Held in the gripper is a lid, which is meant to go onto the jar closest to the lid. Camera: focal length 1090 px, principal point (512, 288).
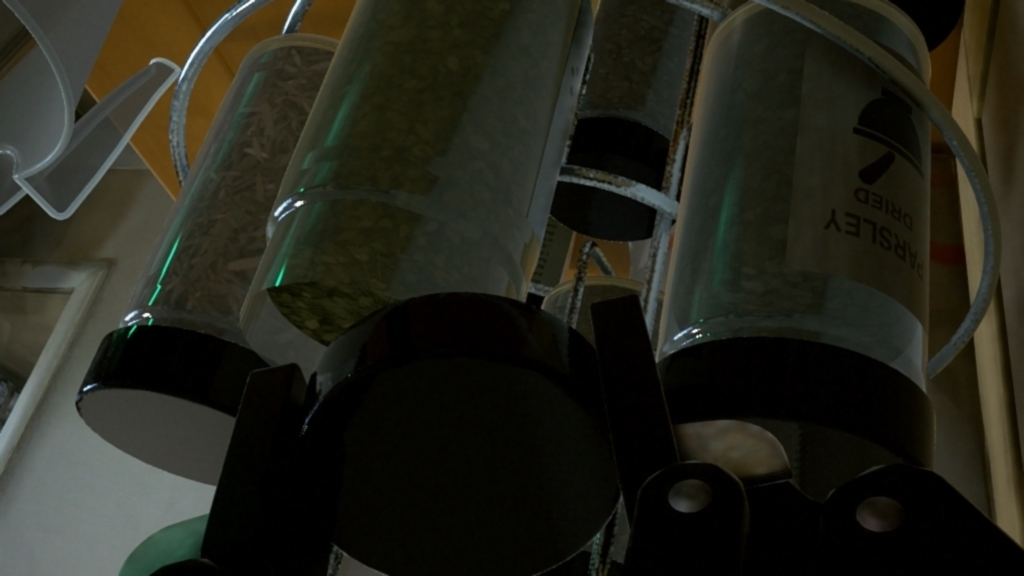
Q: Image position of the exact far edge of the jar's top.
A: (370, 364)

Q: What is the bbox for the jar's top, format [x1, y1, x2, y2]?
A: [266, 242, 497, 373]

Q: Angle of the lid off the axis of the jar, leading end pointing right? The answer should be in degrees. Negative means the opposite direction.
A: -8

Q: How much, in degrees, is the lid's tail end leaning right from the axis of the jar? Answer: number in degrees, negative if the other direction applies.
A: 8

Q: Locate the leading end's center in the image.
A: (462, 418)

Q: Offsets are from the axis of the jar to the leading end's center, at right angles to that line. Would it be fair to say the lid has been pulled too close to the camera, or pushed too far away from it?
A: pulled

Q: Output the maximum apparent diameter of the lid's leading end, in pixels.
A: 313 px

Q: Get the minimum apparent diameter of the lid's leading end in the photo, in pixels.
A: 235 px

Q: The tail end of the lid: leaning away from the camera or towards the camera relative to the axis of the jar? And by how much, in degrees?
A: Towards, 25 degrees

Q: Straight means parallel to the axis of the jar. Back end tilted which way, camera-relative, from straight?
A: Toward the camera.

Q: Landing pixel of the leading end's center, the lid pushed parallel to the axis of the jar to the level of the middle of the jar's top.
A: (484, 332)

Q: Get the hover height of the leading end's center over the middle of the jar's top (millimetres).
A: 14.7 mm

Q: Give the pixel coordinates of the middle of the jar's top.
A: (381, 313)

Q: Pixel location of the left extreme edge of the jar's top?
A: (263, 279)

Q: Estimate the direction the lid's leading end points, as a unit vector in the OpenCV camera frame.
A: [-0.02, -0.57, 0.82]

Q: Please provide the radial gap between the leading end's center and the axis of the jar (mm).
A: 16.3 mm
